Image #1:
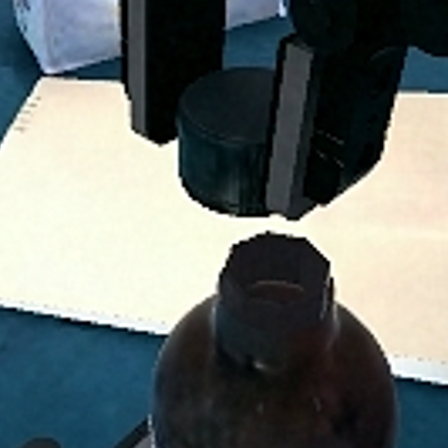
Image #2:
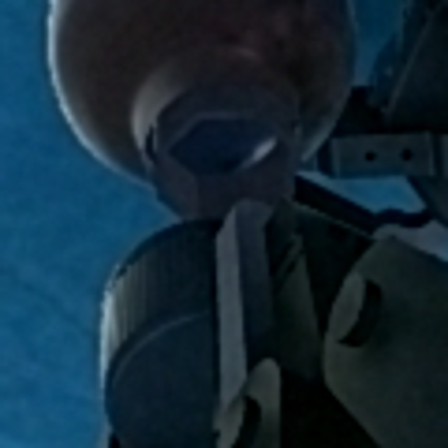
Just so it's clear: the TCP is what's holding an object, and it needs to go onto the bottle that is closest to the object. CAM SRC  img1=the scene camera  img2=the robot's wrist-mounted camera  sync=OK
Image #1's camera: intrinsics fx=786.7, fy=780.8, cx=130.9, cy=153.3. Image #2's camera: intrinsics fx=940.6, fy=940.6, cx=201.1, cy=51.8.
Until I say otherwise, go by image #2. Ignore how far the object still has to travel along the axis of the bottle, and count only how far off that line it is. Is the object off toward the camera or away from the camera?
away from the camera

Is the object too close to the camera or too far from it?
Too far
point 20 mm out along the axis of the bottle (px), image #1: (279, 202)

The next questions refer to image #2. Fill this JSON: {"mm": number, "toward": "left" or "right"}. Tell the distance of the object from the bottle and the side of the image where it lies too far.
{"mm": 5.8, "toward": "left"}

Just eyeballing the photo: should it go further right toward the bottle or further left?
It should go further right.
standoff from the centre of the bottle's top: 22.7 mm
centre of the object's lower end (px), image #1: (247, 172)
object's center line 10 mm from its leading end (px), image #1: (248, 135)
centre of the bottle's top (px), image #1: (276, 267)
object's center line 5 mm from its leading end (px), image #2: (211, 328)
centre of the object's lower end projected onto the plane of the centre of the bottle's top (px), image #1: (246, 246)
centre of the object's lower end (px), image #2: (208, 305)
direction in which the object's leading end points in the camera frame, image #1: [0.06, 0.79, 0.61]
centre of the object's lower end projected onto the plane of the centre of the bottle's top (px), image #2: (197, 215)
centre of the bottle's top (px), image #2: (227, 172)
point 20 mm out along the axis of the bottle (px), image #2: (240, 245)
